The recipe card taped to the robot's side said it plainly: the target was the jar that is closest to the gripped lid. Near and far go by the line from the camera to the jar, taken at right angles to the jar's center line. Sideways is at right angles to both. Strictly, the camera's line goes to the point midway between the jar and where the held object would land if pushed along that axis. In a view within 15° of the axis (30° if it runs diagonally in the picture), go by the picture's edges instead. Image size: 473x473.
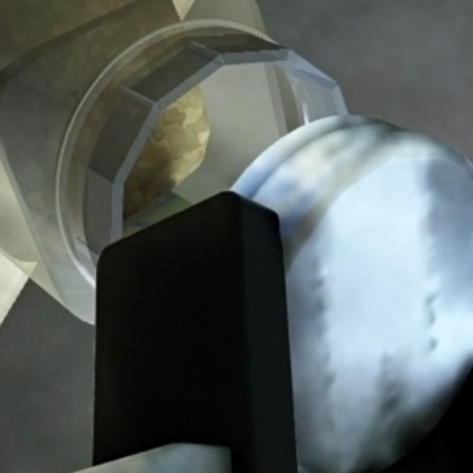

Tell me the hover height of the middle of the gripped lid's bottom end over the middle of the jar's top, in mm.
11
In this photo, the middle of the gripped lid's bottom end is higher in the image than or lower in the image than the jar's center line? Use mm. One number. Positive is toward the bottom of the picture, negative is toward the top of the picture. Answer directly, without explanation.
5
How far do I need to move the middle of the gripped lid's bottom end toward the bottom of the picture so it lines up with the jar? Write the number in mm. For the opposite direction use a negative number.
-5
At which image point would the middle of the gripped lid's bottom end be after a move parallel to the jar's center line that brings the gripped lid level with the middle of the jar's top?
(270, 257)
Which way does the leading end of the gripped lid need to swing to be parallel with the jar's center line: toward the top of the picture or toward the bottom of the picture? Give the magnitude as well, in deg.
5 degrees up
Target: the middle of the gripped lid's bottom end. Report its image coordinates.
(323, 290)
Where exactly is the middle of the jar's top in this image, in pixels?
(244, 199)
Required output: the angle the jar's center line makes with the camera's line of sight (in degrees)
43
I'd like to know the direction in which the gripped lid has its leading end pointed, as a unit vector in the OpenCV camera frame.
[-0.68, -0.29, 0.67]
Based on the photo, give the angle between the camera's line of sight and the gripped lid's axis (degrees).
49
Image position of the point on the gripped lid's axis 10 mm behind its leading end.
(382, 316)
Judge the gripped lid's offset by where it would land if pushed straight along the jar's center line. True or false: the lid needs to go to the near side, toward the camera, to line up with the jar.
True
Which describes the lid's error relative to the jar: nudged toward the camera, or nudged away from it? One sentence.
It's nudged away from the camera.
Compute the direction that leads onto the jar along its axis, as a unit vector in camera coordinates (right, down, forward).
[-0.64, -0.38, 0.67]
